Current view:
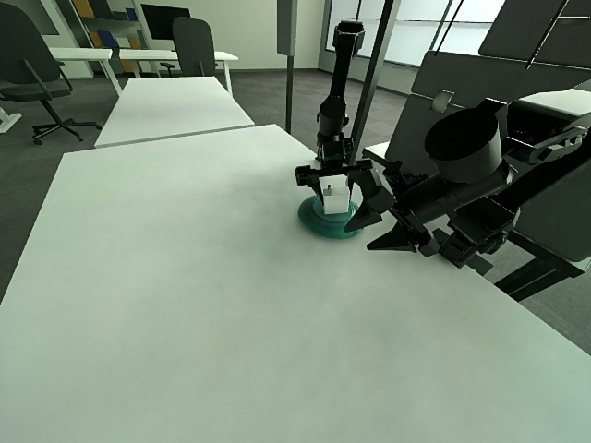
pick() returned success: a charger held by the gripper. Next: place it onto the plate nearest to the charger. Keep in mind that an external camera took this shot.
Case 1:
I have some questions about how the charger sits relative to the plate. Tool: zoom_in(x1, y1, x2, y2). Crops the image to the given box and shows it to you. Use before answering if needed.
zoom_in(280, 170, 380, 270)
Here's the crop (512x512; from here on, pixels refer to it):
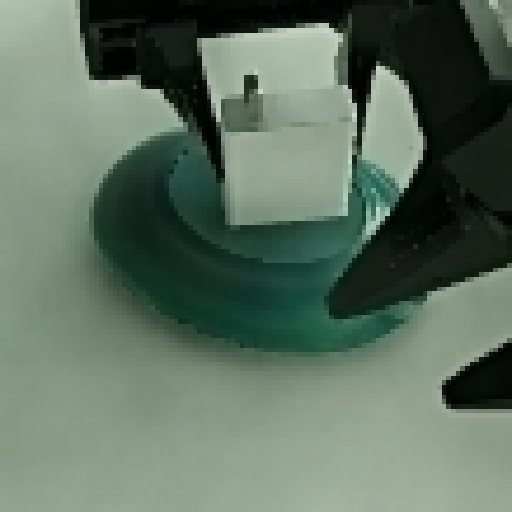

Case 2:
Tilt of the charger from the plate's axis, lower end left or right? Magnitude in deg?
Right, 9 degrees

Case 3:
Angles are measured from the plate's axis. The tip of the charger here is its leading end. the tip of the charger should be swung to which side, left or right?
left

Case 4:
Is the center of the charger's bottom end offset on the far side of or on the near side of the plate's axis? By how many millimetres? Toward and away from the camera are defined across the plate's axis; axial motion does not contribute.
Unclear from this view: probably between 18.0 mm to the near side and 2.0 mm to the near side. A closer look or another angle would help.

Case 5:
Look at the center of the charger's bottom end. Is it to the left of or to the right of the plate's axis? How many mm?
Unclear from this view: somewhere between 7.0 mm right and 17.0 mm right. I'd look again from closer, or from another side.
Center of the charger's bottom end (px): [283, 204]
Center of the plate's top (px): [264, 195]
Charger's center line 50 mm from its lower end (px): [286, 127]
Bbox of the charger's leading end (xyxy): [221, 180, 347, 228]
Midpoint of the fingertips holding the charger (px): [290, 172]
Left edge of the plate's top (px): [158, 169]
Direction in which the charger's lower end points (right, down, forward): [0.12, 0.66, 0.74]
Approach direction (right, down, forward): [-0.06, 0.71, 0.70]
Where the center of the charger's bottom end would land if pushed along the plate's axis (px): [279, 217]
